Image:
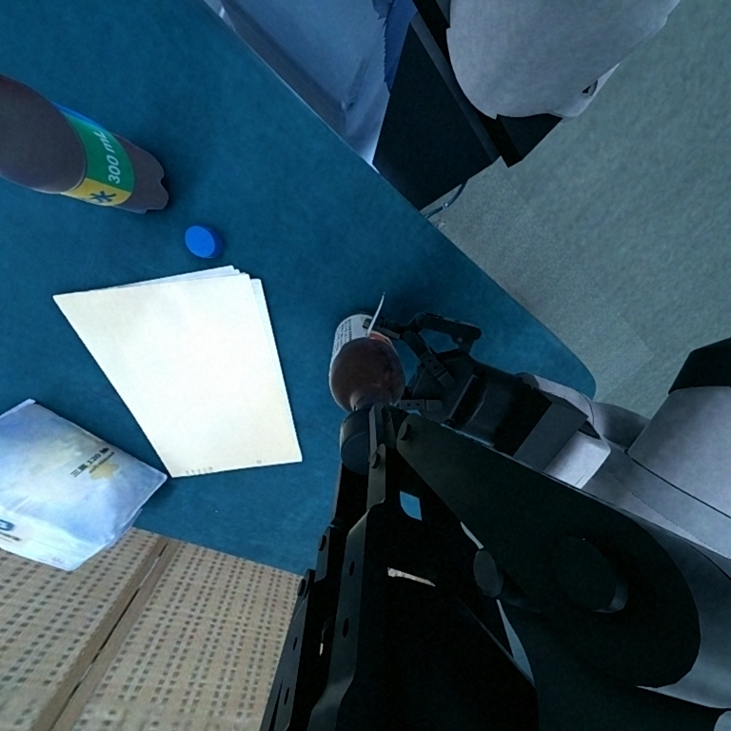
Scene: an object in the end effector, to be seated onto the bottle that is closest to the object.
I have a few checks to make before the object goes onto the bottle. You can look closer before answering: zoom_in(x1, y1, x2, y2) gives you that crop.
zoom_in(300, 350, 430, 480)
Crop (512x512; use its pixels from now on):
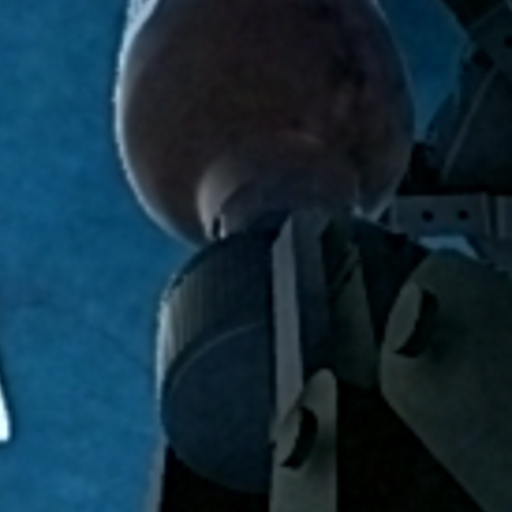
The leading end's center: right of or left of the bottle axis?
left
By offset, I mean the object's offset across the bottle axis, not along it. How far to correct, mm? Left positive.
-5 mm
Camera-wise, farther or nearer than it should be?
Nearer
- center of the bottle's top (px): (290, 258)
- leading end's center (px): (265, 315)
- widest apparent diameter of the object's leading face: 209 px
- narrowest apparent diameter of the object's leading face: 170 px
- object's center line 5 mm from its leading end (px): (267, 338)
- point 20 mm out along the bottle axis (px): (304, 339)
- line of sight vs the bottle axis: 36°
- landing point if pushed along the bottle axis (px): (254, 224)
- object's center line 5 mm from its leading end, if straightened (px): (268, 338)
